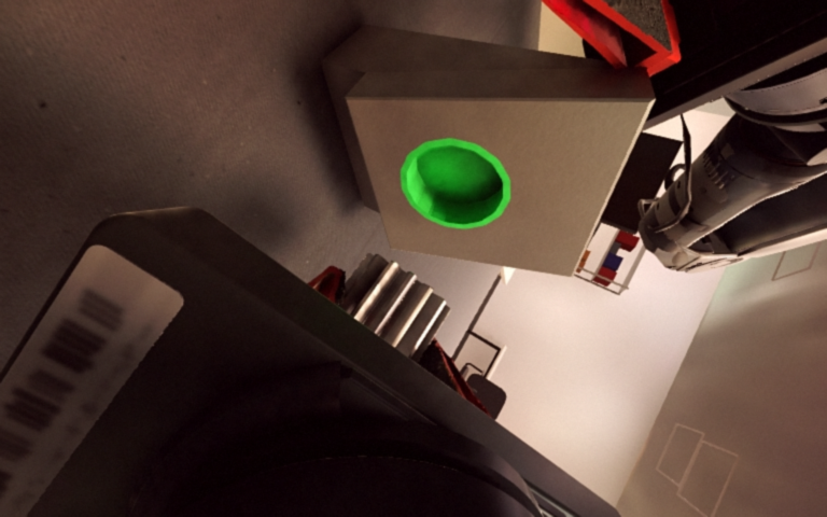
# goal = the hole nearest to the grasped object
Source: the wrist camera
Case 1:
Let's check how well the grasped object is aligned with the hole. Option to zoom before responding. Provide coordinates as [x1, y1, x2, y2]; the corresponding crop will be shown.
[280, 120, 610, 450]
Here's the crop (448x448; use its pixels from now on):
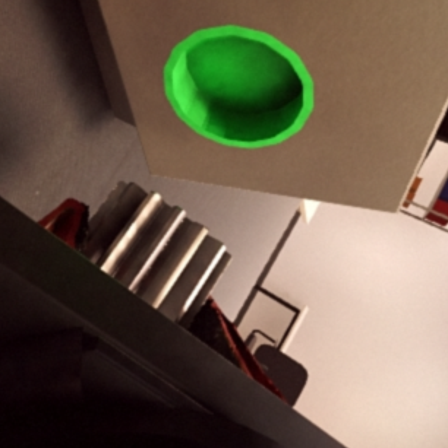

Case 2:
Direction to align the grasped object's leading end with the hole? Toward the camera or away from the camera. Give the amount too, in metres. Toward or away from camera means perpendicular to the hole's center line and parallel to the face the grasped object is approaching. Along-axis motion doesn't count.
0.0201 m toward

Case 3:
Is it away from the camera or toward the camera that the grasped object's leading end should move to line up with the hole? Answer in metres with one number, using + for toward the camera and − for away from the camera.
0.0201

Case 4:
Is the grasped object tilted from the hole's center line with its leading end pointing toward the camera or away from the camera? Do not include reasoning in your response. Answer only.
toward

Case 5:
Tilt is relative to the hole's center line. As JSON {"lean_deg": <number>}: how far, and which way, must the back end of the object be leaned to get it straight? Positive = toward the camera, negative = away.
{"lean_deg": 18}

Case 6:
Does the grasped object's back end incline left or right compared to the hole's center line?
left

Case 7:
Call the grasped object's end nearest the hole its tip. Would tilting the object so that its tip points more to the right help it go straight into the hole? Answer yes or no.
no
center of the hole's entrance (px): (235, 94)
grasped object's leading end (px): (174, 222)
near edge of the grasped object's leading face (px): (173, 202)
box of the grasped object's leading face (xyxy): [119, 180, 232, 260]
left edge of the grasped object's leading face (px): (118, 184)
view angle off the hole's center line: 42°
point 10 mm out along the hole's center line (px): (228, 115)
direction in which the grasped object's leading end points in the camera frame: [0.56, -0.79, 0.27]
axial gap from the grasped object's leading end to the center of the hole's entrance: 0.0414 m
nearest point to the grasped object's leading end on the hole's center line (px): (201, 193)
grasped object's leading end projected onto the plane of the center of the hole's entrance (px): (208, 130)
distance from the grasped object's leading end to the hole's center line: 0.0206 m
